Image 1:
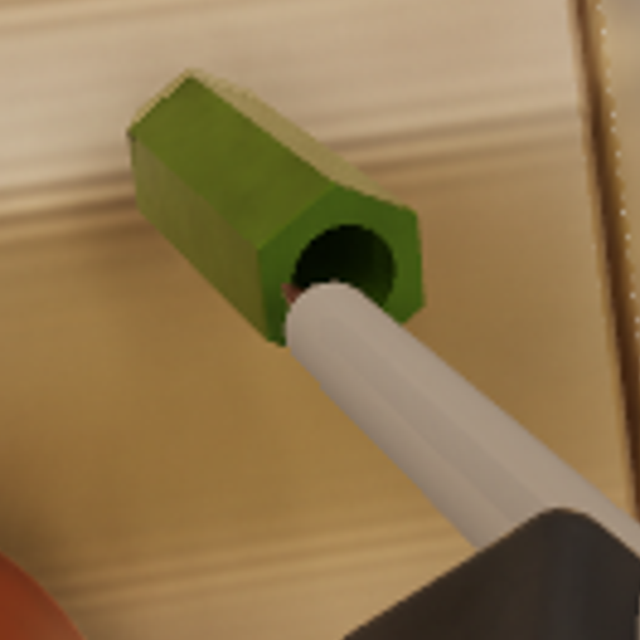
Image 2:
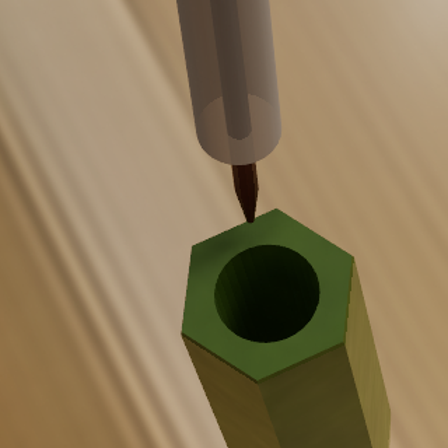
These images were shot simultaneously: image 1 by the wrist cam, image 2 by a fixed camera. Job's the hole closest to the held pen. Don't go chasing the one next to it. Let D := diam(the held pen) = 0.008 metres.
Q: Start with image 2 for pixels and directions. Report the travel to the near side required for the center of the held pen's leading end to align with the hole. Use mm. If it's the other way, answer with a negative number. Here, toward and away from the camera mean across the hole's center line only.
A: +6.9
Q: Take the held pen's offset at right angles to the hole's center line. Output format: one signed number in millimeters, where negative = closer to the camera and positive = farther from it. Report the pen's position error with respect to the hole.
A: 6.9
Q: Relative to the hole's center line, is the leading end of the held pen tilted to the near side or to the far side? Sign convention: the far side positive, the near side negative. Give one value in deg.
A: -5.8
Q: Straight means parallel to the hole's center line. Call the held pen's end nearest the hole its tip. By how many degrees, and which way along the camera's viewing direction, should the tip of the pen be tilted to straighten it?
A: 5.8° away from the camera
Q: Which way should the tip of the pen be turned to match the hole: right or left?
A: Right
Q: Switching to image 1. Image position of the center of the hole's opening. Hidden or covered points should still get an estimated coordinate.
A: [344, 278]
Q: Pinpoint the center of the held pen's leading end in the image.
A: [285, 286]
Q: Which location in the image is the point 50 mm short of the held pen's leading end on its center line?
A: [456, 446]
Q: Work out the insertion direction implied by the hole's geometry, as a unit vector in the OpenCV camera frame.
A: [-0.39, -0.33, 0.86]
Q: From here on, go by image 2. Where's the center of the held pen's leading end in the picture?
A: [250, 219]
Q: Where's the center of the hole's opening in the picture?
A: [267, 293]
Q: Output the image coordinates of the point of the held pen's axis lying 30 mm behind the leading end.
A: [227, 40]
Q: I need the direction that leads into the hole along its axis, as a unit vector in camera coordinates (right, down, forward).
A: [0.01, 0.28, 0.96]
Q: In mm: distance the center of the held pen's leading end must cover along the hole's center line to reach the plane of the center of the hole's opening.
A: 2.6 mm
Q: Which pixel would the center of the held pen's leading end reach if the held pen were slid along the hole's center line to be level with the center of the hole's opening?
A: [253, 230]
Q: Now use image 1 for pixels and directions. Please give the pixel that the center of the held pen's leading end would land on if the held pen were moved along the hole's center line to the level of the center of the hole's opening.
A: [275, 277]
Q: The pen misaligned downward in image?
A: No
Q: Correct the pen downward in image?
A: Yes
